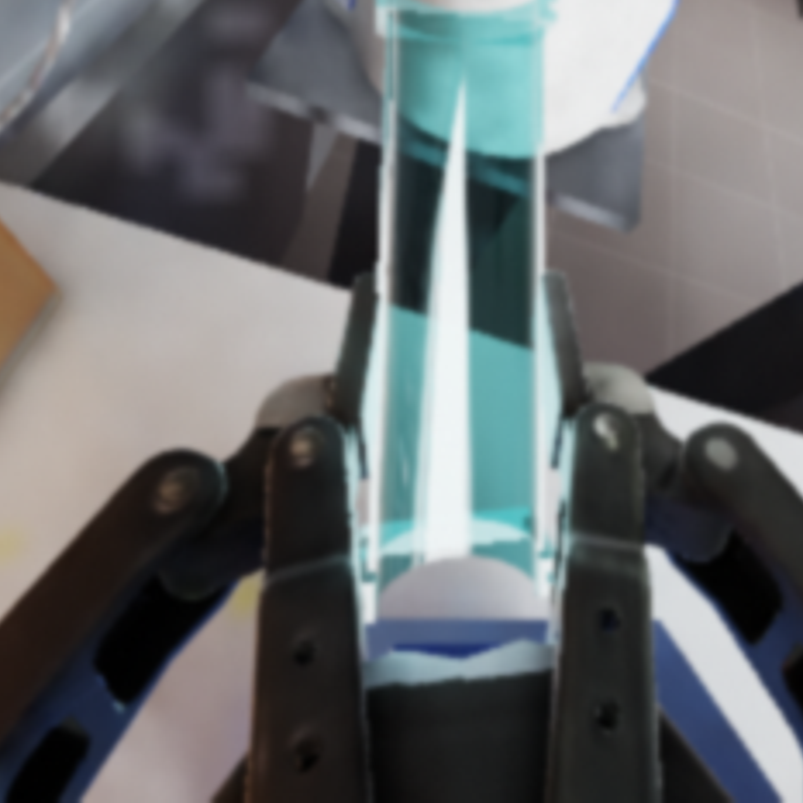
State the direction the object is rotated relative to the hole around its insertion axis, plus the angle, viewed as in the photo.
clockwise, 3.8°
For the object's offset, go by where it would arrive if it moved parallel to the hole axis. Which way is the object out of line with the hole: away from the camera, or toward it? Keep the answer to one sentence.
It is out of line away from the camera.
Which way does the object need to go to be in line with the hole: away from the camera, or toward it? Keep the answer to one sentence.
It needs to go toward the camera.
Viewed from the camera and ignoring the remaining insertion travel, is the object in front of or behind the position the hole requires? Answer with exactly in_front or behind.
behind
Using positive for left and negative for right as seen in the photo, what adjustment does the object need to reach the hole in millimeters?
-15.2 mm
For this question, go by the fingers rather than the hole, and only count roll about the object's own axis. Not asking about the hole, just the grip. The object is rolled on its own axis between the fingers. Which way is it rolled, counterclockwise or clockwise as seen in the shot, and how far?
Counterclockwise, 5.9°
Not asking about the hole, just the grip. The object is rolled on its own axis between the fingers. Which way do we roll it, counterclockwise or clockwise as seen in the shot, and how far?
Clockwise, 5.9°
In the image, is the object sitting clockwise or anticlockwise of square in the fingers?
anticlockwise
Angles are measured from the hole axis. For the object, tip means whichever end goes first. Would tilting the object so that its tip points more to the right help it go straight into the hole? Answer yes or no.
no
